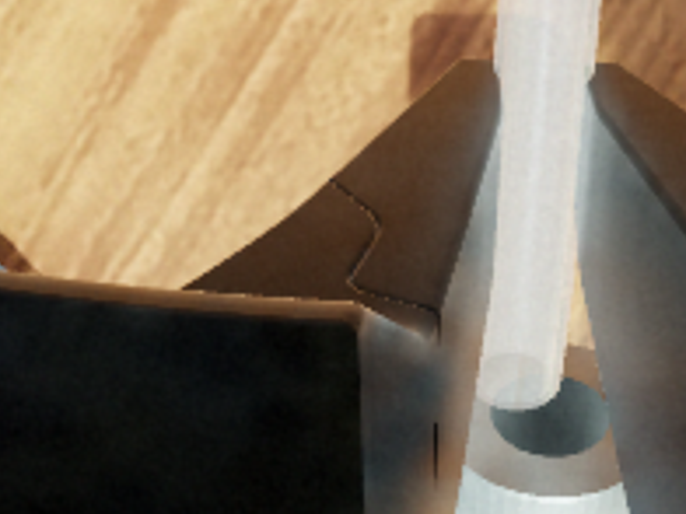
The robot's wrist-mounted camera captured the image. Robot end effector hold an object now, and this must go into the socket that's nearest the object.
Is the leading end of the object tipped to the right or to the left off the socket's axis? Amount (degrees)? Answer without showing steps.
0 degrees

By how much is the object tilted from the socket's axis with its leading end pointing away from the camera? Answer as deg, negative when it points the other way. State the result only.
0

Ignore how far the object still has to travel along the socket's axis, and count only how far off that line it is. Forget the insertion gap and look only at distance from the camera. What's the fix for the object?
Move it toward the camera.

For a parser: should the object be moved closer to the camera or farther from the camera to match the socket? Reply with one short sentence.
It should be moved closer to the camera.
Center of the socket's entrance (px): (550, 414)
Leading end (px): (514, 377)
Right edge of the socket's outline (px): (610, 419)
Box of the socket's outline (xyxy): [490, 374, 610, 457]
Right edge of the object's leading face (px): (560, 382)
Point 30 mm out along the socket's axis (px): (578, 202)
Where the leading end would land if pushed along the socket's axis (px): (512, 391)
